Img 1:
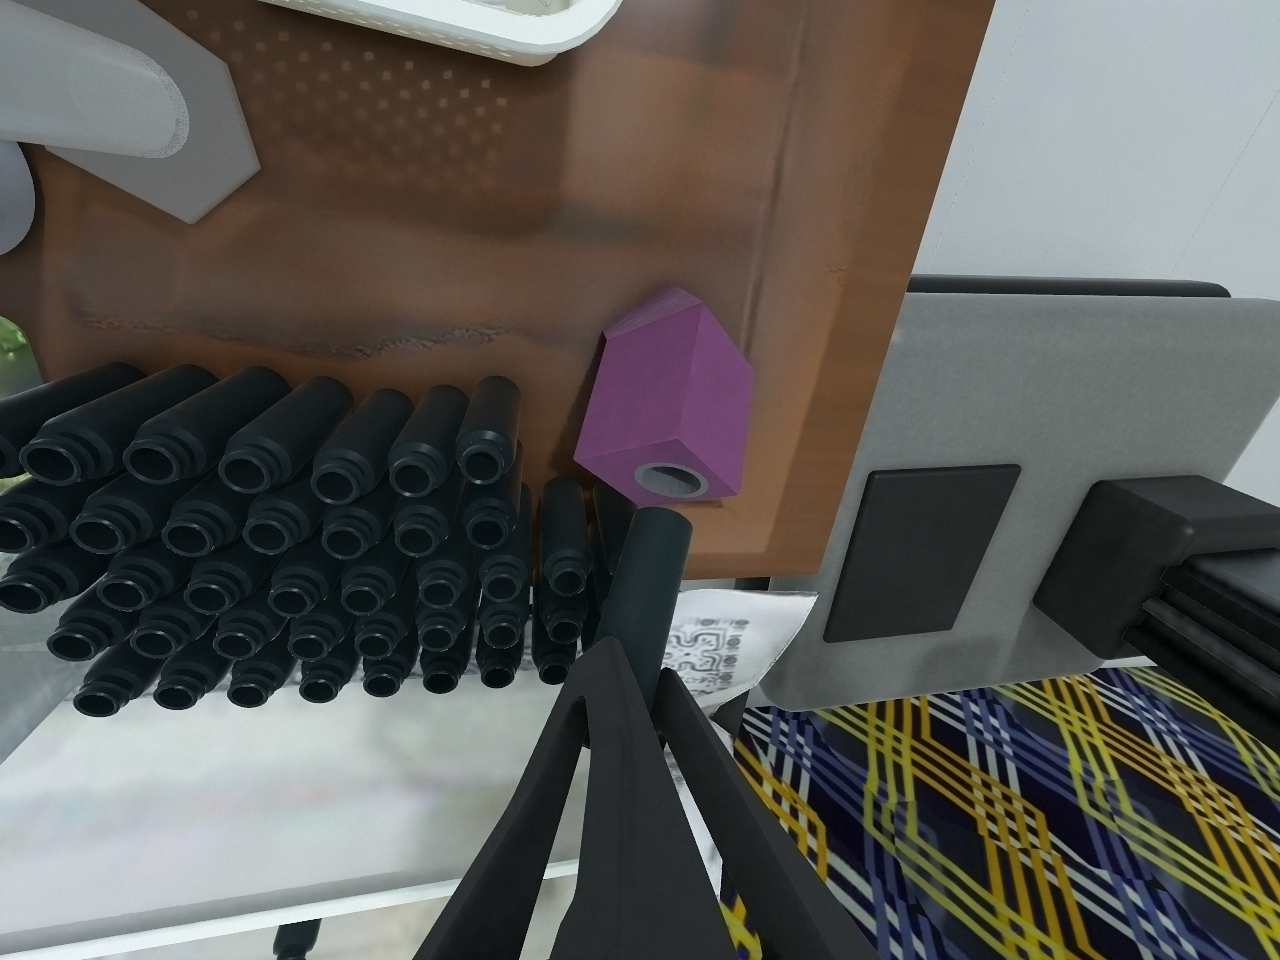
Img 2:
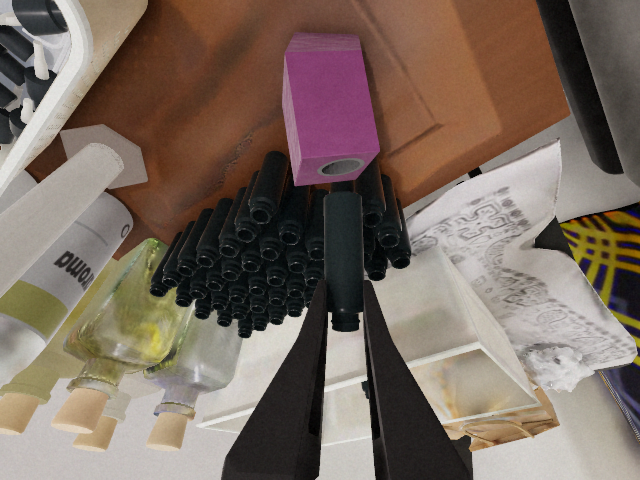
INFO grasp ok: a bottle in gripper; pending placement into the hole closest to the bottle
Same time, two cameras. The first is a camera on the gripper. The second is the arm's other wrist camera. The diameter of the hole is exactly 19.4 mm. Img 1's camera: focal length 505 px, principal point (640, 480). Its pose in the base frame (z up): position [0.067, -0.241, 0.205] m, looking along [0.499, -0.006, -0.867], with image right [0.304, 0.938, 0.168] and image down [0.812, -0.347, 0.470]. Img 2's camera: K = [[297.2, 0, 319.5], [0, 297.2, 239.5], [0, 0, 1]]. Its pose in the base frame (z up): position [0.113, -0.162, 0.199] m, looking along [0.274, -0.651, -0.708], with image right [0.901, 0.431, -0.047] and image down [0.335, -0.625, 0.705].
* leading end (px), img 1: (663, 521)
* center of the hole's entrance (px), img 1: (670, 481)
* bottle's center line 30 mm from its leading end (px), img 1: (637, 615)
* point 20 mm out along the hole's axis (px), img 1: (660, 539)
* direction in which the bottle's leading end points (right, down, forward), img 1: [0.26, -0.80, 0.54]
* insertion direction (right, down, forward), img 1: [0.19, -0.88, 0.43]
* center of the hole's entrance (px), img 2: (340, 167)
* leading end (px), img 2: (342, 196)
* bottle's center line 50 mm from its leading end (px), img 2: (344, 299)
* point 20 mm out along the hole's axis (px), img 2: (347, 206)
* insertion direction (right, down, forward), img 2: [-0.16, -0.98, 0.10]
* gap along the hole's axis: 15.2 mm
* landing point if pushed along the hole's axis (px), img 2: (337, 166)
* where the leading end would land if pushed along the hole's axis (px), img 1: (671, 477)
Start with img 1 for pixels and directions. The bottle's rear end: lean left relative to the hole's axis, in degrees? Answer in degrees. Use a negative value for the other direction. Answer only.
+4
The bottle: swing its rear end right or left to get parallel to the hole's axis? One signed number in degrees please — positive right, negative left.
+4
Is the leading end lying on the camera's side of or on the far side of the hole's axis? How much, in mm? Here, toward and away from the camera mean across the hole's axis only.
camera's side, 2.7 mm
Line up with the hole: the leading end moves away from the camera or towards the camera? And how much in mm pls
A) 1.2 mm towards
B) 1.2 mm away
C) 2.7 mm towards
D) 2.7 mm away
D
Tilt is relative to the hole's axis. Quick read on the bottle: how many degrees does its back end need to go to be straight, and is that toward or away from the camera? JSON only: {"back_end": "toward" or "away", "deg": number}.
{"back_end": "away", "deg": 8}
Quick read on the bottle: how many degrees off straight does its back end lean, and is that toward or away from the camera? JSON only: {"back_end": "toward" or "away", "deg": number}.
{"back_end": "toward", "deg": 8}
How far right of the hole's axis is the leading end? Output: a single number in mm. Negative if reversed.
0.0
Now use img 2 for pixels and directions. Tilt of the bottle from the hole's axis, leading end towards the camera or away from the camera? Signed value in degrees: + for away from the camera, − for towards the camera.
+4
